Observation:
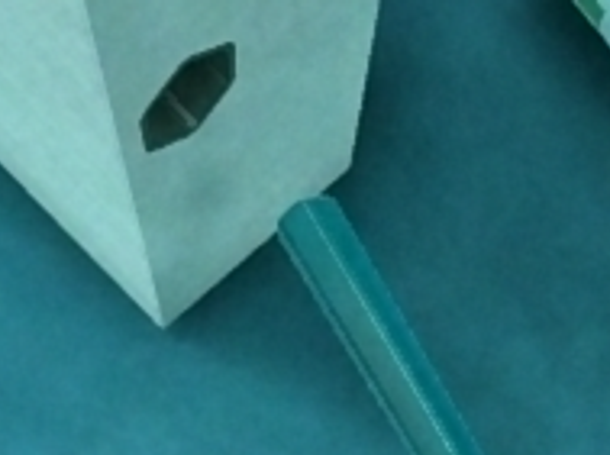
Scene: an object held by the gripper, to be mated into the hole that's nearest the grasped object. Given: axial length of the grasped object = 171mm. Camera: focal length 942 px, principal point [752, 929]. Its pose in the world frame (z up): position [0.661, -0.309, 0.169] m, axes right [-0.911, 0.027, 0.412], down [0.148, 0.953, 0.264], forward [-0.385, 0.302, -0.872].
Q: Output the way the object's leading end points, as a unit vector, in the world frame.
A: [0.45, -0.89, -0.07]
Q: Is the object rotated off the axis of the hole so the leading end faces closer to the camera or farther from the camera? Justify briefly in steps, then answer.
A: If it were straight, the object would be seen about 77° from end-on
It's seen about 71° from end-on
Its rear end leans 77 - 71 = 6° closer to the camera, so its leading end points farther from the camera
Final answer: Farther
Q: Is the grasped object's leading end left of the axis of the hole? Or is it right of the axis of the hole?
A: Right
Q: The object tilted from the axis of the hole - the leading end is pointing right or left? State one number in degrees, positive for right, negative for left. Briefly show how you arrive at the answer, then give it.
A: Leading end at [303, 212]
20 mm back along its center line: [416, 404]
If it were straight, that would be at [448, 384]
The difference has a component of 36.9 px left
At about 8.8 px/mm, that's 36.9 / 8.8 = 4.2 mm
Its rear end leans asin(4.2 / 20) = 12° that way, so its leading end points right
Final answer: 12
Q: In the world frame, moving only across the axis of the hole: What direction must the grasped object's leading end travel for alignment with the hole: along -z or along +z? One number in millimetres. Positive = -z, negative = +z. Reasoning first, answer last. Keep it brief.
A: Move right ≈ -1.3 mm, along [-0.74, -0.63, 0.25]
Move farther from the camera ≈ -7.6 mm, along [-0.19, -0.16, -0.97]
z: -1.3 × 0.25 + -7.6 × -0.97 = 7.0 mm
Final answer: -7.0
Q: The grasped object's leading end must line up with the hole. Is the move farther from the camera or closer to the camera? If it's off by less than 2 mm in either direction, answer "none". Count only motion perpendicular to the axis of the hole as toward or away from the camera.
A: Closer
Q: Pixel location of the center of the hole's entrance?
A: [189, 98]
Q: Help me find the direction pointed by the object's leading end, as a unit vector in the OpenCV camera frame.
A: [-0.46, -0.80, -0.38]
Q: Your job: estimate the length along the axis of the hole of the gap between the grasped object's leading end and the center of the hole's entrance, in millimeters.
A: 9.9 mm
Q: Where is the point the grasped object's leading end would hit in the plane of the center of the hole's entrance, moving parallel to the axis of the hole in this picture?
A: [219, 114]
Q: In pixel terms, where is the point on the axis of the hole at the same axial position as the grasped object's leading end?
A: [279, 204]
